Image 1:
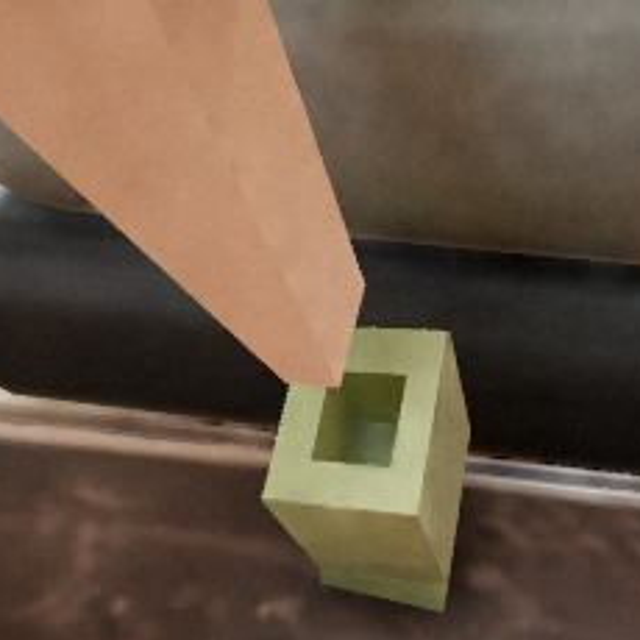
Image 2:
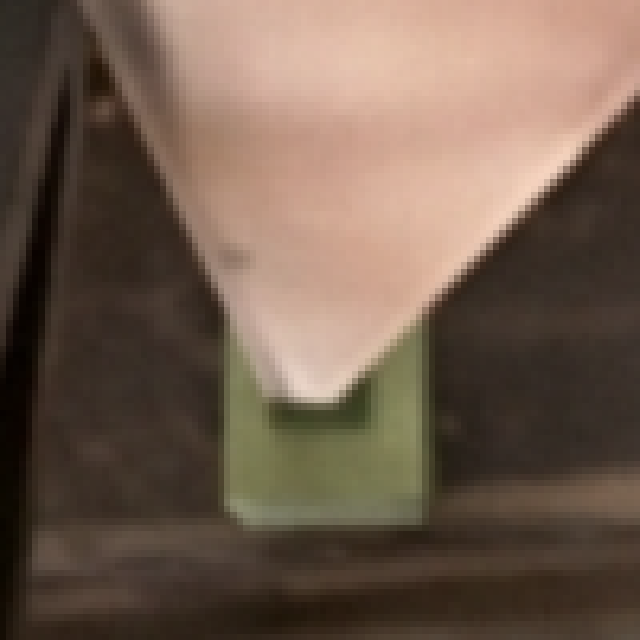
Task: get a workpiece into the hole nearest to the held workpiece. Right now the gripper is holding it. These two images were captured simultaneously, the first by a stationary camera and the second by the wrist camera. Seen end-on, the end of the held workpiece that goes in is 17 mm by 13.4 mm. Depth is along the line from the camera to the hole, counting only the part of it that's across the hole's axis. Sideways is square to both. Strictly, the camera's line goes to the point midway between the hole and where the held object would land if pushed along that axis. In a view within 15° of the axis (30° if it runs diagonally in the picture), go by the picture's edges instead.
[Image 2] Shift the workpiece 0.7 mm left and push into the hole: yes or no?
No. That move goes the wrong way. Tilt the workpiece's back end 5° left and 3° down in the image, pivoting on its leading end. Twist it 3° counterclockwise, as seen from its back end. Move the workpiece 0.7 mm right. Then slide it straight in.
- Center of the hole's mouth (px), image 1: [359, 417]
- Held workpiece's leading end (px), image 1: [326, 333]
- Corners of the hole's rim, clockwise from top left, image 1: [330, 370], [407, 374], [390, 467], [310, 460]
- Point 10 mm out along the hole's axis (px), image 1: [346, 390]
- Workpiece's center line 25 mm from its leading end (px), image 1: [258, 233]
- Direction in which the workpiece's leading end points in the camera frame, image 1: [0.34, 0.38, 0.86]
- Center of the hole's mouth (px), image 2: [318, 363]
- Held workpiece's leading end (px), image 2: [304, 333]
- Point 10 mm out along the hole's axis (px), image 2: [315, 351]
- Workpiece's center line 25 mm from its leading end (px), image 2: [312, 286]
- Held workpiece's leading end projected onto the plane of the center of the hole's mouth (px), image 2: [313, 365]
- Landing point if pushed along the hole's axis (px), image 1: [363, 415]
